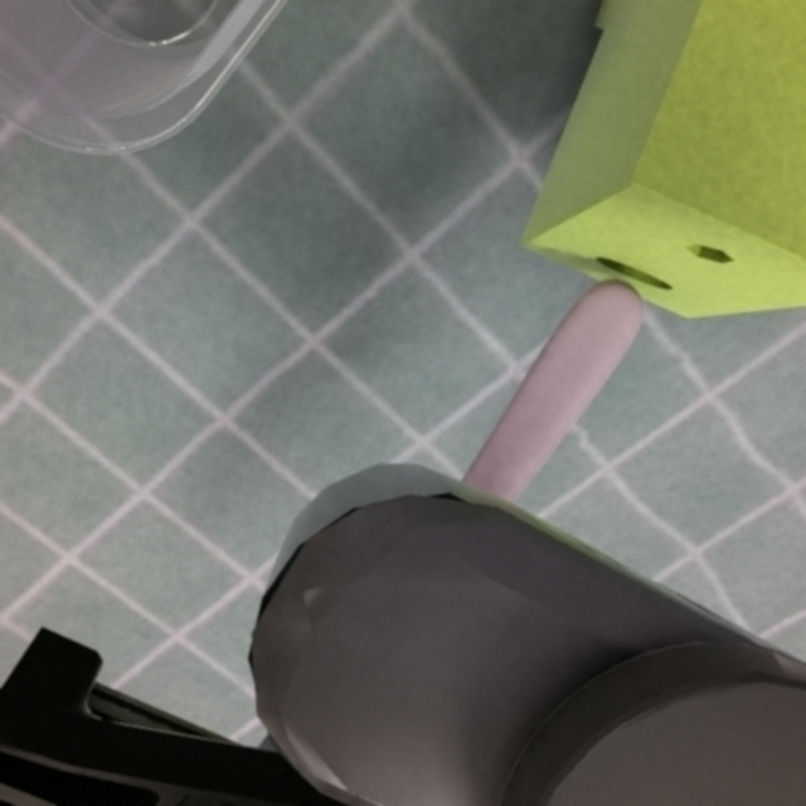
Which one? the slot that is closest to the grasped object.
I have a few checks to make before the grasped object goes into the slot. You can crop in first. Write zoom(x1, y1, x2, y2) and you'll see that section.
zoom(410, 160, 790, 540)
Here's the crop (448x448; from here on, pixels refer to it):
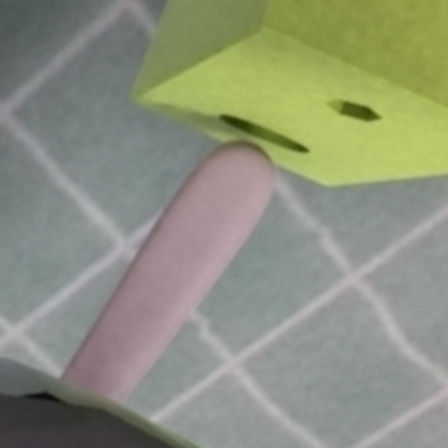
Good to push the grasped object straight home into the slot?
Not yet. Tilt the grasped object's back end 14 deg right and 15 deg toward the camera, pivoting on its leading end. Then slide it straight in.
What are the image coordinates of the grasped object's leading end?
[259, 145]
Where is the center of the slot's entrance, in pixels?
[264, 133]
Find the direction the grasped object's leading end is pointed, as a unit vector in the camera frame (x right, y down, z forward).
[0.51, -0.80, -0.31]
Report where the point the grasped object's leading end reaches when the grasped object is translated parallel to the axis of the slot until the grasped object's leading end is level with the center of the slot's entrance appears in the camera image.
[263, 133]
